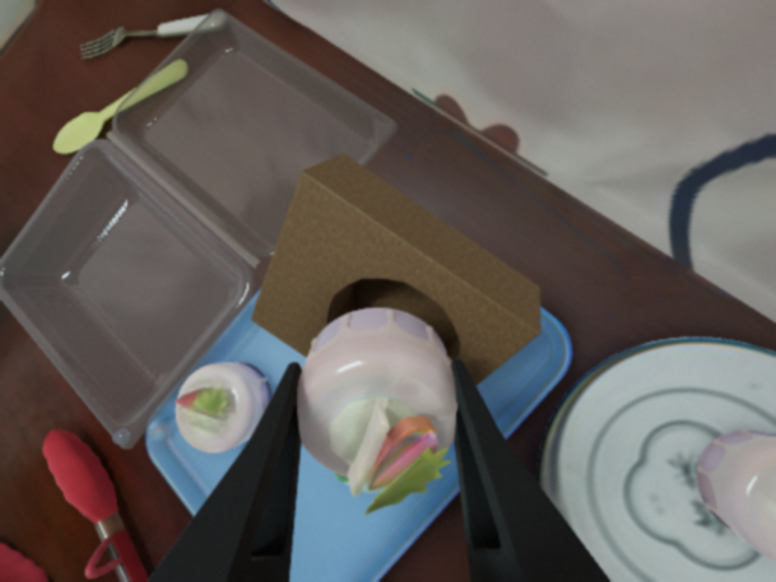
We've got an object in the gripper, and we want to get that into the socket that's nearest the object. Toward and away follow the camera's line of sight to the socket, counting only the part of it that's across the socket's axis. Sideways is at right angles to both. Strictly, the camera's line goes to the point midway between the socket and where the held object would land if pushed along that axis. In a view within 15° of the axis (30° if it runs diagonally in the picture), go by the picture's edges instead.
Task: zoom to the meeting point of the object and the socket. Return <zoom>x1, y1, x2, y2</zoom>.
<zoom>250, 210, 550, 510</zoom>
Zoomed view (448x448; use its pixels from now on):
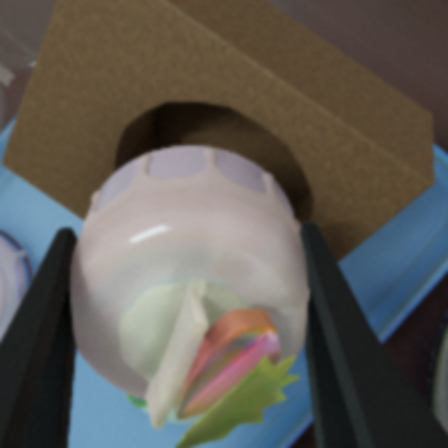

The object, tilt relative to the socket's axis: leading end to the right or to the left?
Left

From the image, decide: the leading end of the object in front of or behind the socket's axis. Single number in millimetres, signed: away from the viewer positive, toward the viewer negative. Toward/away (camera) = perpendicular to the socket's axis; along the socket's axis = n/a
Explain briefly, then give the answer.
Leading end at (191, 239), socket at (208, 193)
Gap along the axis ≈ 14.4 mm
Pushed straight in, it lands at (206, 210)
Its miss has a component of 16.1 px away from the viewer
Scale that way ≈ 2.16 px/mm
Offset = 16.1 / 2.16 = 7.5 mm
Answer: +7.5

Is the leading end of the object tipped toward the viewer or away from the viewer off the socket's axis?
Away
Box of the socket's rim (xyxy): [114, 101, 313, 271]
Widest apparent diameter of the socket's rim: 212 px
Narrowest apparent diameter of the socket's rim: 152 px
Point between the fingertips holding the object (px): (188, 233)
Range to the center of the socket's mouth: 17.3 cm
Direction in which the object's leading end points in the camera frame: [-0.02, -0.40, 0.92]
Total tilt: 22 deg
